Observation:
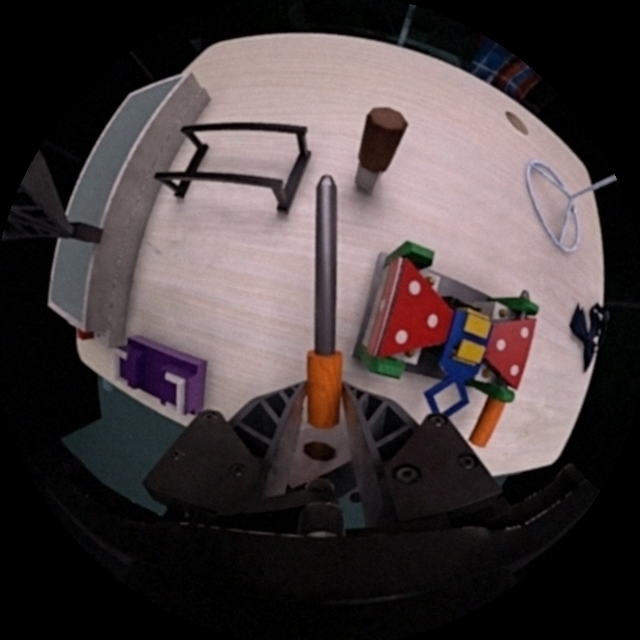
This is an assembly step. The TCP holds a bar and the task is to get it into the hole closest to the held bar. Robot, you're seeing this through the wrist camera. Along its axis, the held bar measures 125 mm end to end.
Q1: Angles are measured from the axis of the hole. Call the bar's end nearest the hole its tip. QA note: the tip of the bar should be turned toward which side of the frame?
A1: Left

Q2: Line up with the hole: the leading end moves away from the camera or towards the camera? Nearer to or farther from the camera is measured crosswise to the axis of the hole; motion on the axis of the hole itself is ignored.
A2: Towards

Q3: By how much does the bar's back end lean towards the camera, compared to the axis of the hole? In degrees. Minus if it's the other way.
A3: 7

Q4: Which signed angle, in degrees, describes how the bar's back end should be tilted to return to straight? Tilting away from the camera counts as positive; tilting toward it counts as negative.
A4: +7°

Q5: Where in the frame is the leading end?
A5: (323, 420)

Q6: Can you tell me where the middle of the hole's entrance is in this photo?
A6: (319, 450)

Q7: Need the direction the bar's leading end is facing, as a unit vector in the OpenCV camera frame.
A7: [-0.01, 0.99, 0.16]

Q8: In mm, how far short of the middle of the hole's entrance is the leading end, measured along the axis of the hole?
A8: 19 mm

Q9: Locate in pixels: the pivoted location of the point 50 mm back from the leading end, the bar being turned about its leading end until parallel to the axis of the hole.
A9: (343, 330)

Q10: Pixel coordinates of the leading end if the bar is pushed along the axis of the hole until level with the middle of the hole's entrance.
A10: (316, 447)

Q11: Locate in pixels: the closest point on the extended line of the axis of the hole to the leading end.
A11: (326, 423)
